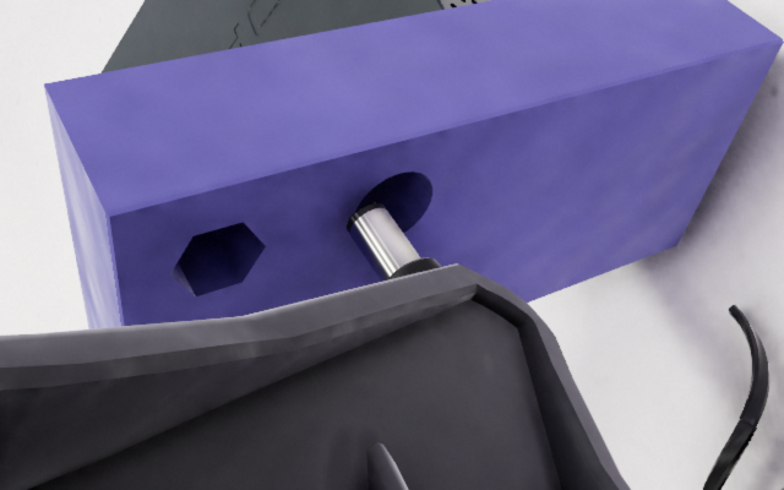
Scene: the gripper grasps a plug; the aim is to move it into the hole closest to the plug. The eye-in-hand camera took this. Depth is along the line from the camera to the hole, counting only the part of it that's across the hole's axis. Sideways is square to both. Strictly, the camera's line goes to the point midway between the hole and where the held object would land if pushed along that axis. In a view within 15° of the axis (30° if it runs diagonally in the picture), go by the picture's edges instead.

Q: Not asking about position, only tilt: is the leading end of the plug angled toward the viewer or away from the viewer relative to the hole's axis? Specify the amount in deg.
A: 10° toward

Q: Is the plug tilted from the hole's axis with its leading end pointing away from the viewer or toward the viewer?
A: Toward

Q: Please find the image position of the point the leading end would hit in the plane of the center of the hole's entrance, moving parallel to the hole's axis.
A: (358, 208)

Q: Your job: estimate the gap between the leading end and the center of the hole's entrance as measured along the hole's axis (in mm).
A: 1.6

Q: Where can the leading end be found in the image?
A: (364, 216)

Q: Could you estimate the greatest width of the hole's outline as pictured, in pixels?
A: 92

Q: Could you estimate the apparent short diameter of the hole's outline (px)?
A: 54

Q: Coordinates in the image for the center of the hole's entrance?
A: (393, 208)

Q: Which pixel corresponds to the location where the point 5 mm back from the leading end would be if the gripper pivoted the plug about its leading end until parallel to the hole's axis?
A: (383, 242)

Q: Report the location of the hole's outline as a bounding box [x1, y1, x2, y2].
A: [352, 172, 432, 243]

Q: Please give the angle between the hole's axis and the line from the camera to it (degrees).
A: 54

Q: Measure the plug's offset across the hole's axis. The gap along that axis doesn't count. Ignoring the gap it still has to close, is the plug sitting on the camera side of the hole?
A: Yes

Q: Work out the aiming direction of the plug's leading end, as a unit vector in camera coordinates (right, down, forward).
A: [-0.52, -0.75, 0.42]
